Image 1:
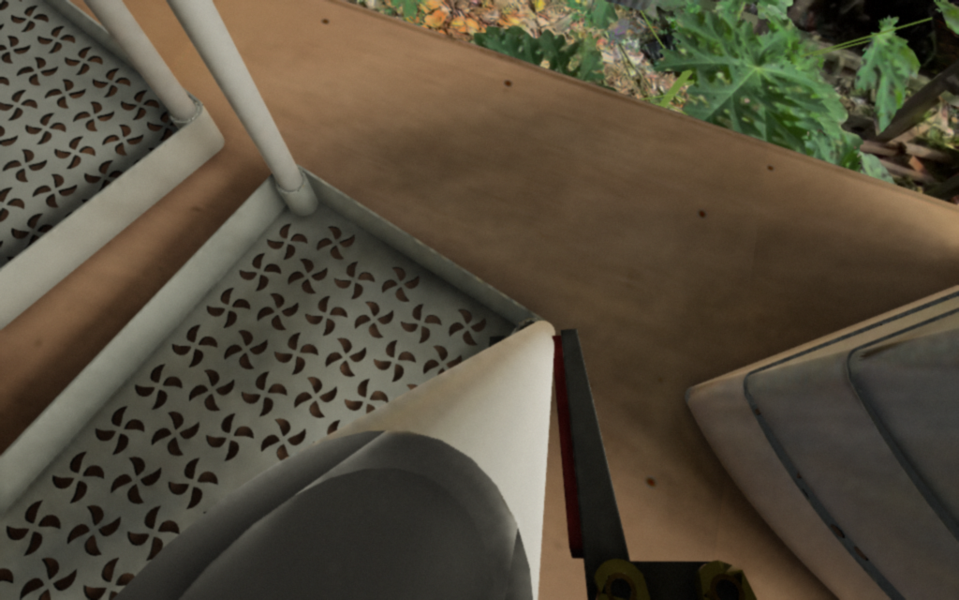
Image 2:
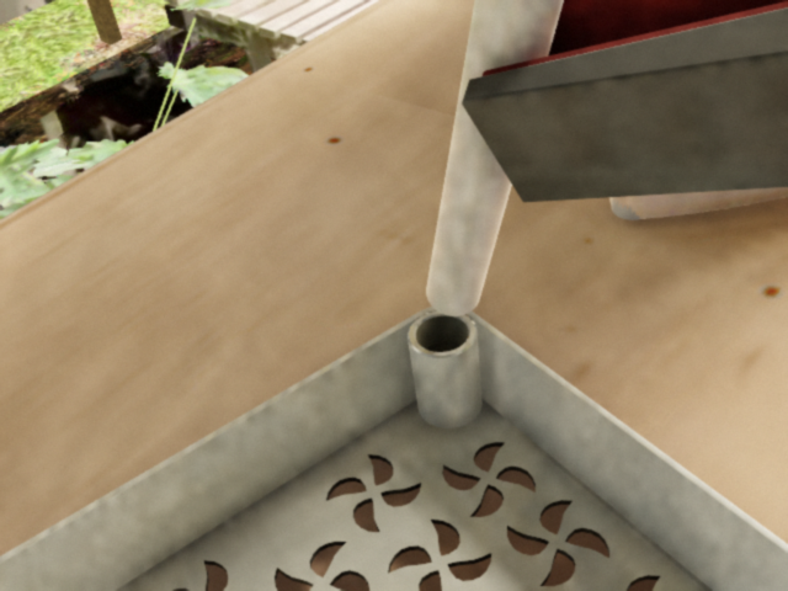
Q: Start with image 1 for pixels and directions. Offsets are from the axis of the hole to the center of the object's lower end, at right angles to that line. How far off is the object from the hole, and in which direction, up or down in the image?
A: 3 mm down
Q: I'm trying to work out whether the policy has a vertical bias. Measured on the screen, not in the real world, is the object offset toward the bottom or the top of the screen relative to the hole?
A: Bottom
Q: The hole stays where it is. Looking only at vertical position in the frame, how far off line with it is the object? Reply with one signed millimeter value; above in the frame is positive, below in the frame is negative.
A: -3 mm
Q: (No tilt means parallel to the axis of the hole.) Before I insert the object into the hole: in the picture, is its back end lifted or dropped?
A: Dropped
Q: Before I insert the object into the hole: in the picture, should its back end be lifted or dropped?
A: Lifted
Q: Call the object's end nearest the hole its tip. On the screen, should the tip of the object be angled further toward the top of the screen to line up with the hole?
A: No
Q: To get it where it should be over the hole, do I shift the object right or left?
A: left
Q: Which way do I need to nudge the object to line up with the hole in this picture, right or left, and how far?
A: Left, 2 mm
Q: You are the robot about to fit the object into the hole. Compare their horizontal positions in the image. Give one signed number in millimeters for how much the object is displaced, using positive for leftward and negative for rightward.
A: -2 mm
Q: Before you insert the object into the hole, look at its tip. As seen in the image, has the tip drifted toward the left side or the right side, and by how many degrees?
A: The right side, 15 degrees
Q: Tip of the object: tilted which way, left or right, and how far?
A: 15° to the right
